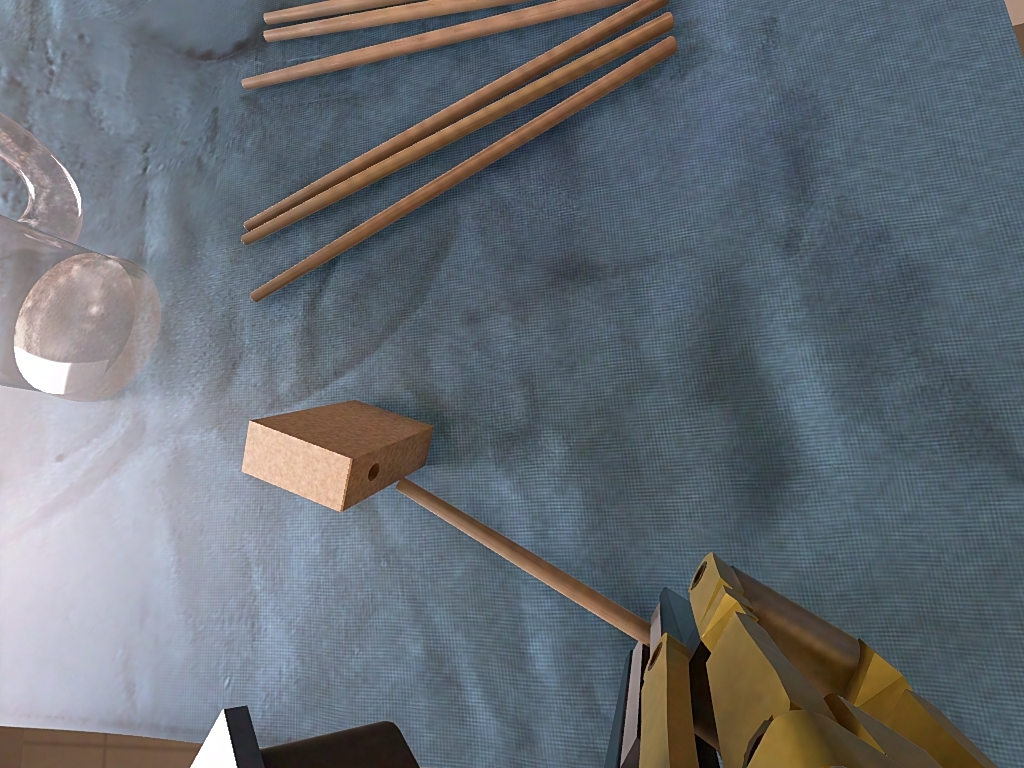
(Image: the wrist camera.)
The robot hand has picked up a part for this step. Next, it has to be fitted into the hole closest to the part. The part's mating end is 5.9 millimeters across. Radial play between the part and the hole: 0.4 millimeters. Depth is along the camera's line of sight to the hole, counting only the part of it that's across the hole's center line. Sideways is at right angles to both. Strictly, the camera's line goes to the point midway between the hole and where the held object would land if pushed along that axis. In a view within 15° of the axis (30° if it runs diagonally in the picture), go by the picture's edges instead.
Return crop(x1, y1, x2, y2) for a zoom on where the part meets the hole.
crop(340, 420, 480, 560)
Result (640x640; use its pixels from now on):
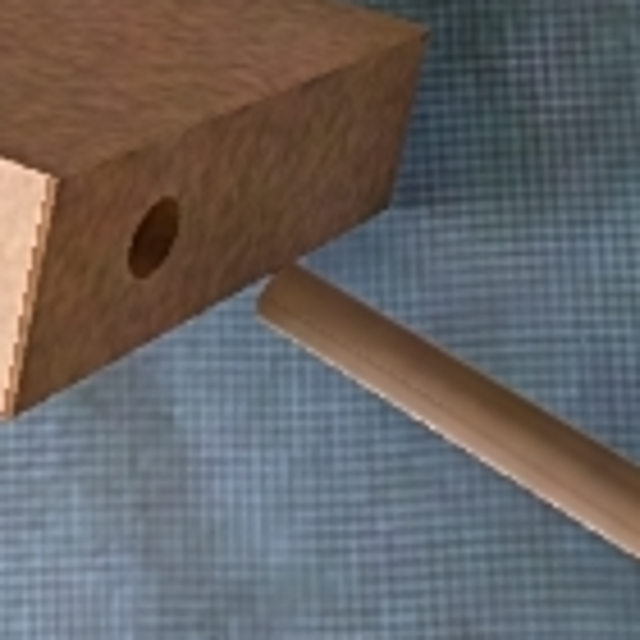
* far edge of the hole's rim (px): [173, 244]
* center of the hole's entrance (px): [154, 237]
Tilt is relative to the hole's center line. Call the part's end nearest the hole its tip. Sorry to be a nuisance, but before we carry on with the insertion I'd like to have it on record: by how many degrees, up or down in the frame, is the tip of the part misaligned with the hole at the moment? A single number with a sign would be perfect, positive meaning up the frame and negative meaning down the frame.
+9.9°
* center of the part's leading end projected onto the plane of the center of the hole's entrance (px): [199, 259]
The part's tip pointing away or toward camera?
toward
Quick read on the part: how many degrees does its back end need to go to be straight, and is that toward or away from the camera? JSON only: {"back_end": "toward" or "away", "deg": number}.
{"back_end": "toward", "deg": 9.3}
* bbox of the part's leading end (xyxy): [252, 257, 290, 315]
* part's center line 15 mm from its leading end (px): [430, 383]
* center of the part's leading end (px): [271, 286]
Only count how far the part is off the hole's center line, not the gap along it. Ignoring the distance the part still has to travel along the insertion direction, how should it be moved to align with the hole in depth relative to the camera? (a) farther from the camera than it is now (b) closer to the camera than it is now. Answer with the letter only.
b
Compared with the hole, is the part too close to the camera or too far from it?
Too far
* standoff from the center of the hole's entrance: 7 mm
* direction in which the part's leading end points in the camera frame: [-0.87, -0.48, 0.15]
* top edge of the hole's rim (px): [173, 196]
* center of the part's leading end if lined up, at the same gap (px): [230, 266]
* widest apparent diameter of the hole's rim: 90 px
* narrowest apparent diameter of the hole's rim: 39 px
